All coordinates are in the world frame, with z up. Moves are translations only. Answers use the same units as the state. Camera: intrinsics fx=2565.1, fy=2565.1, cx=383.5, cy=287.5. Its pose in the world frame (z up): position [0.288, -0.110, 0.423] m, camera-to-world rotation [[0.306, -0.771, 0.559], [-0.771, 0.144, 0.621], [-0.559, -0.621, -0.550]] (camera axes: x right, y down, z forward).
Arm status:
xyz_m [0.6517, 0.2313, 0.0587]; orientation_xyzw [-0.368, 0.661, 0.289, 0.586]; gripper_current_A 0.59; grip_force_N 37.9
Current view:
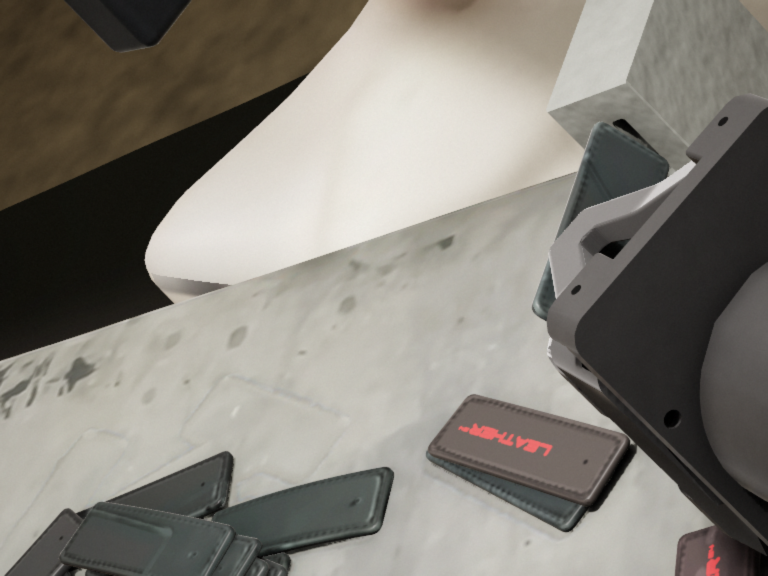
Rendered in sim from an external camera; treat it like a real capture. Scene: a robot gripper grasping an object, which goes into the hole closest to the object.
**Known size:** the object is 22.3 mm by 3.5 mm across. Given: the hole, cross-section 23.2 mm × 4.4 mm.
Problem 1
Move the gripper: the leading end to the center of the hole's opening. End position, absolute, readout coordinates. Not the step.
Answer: [0.6545, 0.2319, 0.0530]
